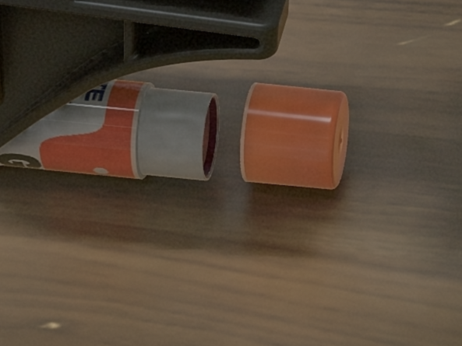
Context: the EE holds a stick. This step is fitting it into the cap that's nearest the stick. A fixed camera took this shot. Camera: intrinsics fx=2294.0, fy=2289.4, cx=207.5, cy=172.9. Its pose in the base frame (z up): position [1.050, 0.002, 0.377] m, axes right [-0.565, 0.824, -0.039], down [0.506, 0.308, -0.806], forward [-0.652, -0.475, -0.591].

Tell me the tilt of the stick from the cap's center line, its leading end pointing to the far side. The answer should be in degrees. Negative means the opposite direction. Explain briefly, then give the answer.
Leading end at [211, 137]
30 mm back along its center line: [104, 127]
If it were straight, that would be at [105, 126]
The difference has a component of 0.7 px to the near side
At about 0.9 px/mm, that's 0.7 / 0.9 = 0.8 mm
Its tail end leans asin(0.8 / 30) = 2° that way, so its leading end points to the far side
=> 2
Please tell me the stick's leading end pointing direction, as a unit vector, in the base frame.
[-0.39, 0.92, -0.01]
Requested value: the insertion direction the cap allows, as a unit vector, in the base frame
[-0.37, 0.93, 0.00]
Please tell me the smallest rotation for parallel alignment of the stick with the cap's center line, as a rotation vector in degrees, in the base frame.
[1, 0, -1]
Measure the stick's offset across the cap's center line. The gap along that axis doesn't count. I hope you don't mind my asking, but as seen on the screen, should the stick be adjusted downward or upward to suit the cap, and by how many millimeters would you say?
Upward, 2.4 mm
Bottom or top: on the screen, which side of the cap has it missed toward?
bottom
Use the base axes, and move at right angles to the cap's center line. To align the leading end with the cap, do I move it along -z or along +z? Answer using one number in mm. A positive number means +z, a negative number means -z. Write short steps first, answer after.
Move toward the bottom of the picture ≈ -2.4 mm, along [0.55, 0.22, -0.81]
Move to the far side ≈ 4.2 mm, along [-0.75, -0.30, -0.59]
z: -2.4 × -0.81 + 4.2 × -0.59 = -0.5 mm
=> -0.5
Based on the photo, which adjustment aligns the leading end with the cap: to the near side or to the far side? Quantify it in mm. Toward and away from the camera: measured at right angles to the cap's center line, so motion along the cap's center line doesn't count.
far side, 4.2 mm
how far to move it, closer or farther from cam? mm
farther, 4.2 mm
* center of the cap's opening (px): [250, 132]
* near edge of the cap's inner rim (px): [241, 131]
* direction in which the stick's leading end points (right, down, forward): [0.98, 0.10, -0.18]
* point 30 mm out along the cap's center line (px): [144, 121]
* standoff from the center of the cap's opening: 9.9 mm
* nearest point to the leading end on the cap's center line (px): [215, 128]
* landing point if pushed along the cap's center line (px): [246, 140]
